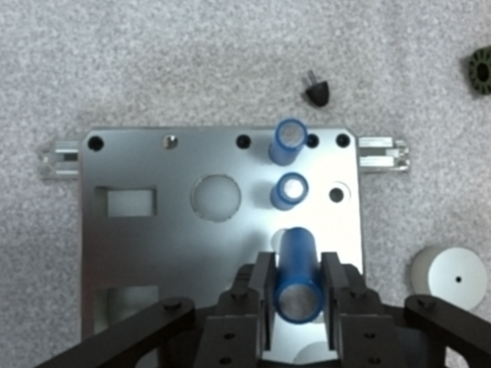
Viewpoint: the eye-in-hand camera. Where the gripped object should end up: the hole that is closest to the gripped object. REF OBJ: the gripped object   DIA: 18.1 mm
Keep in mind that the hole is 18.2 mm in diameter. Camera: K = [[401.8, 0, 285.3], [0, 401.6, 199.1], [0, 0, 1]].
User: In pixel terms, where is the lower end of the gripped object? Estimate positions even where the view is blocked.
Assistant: (298, 242)
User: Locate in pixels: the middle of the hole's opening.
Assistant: (286, 242)
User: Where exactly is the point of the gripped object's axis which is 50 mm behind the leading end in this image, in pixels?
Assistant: (298, 285)
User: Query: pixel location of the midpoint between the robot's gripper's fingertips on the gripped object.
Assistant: (298, 281)
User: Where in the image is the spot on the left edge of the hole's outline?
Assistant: (271, 242)
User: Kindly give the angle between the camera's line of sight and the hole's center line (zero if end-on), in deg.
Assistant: 6.2 degrees
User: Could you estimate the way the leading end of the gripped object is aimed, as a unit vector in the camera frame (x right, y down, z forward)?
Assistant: [0.03, -0.22, 0.97]
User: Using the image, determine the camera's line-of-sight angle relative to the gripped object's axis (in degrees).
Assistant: 19.1 degrees
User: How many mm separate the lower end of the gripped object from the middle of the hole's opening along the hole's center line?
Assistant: Unclear when looking along the axis: probably 54 to 81 mm. A side view would help.
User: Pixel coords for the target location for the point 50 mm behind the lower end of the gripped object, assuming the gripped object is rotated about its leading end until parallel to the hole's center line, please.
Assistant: (316, 244)
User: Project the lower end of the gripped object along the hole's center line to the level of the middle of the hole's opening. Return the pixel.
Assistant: (286, 241)
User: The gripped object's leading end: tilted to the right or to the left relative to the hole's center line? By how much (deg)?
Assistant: right, 7.4 degrees
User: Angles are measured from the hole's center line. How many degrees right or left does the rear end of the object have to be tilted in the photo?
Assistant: 7.4° right.
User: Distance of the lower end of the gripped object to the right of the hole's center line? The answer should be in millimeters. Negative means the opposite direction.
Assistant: -0.2
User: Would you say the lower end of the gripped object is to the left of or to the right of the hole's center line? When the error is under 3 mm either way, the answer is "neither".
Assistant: neither
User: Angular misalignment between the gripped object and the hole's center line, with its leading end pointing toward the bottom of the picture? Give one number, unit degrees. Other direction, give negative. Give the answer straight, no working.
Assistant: -18.2
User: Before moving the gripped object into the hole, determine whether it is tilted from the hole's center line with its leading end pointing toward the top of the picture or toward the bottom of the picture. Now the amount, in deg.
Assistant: up, 18.2 degrees
